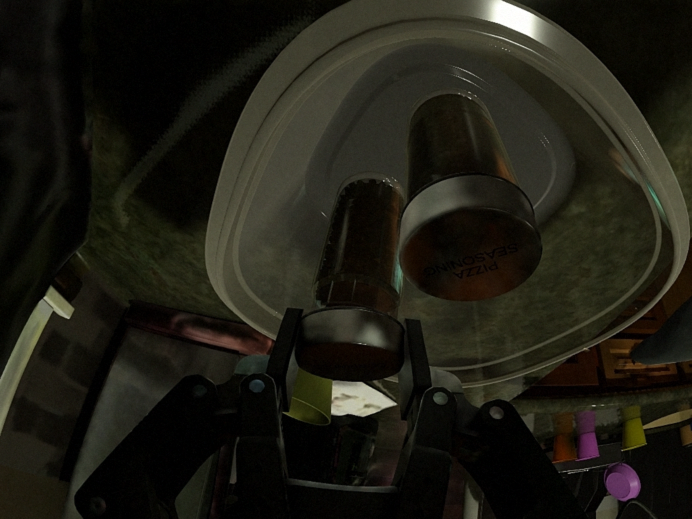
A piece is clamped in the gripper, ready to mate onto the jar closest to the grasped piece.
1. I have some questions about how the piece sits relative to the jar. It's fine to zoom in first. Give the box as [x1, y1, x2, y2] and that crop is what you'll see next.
[260, 250, 440, 430]
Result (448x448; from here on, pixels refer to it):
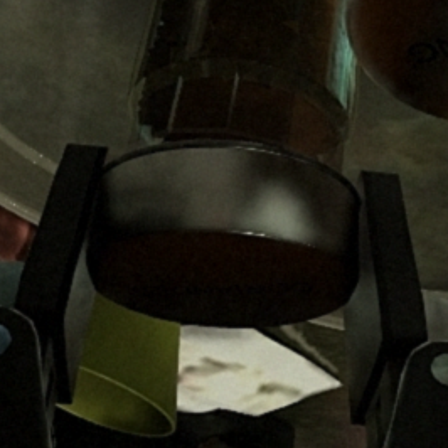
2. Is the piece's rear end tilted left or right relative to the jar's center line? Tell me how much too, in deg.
Right, 5°
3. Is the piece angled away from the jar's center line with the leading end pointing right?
No
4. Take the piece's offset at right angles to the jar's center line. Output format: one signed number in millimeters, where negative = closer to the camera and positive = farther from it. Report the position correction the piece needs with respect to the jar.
3.3
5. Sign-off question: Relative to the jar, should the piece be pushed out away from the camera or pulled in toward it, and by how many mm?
Out away from the camera, 3.3 mm
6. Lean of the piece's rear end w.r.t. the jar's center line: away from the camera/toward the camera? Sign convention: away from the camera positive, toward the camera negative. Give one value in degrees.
-1
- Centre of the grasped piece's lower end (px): (225, 206)
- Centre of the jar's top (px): (228, 187)
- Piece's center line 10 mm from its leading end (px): (220, 262)
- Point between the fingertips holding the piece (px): (225, 194)
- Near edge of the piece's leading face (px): (236, 136)
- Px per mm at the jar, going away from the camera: 2.7
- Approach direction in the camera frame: [0.16, -0.77, 0.62]
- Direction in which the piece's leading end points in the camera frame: [0.08, -0.77, 0.63]
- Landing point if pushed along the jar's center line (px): (229, 178)
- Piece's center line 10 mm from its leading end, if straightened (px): (215, 262)
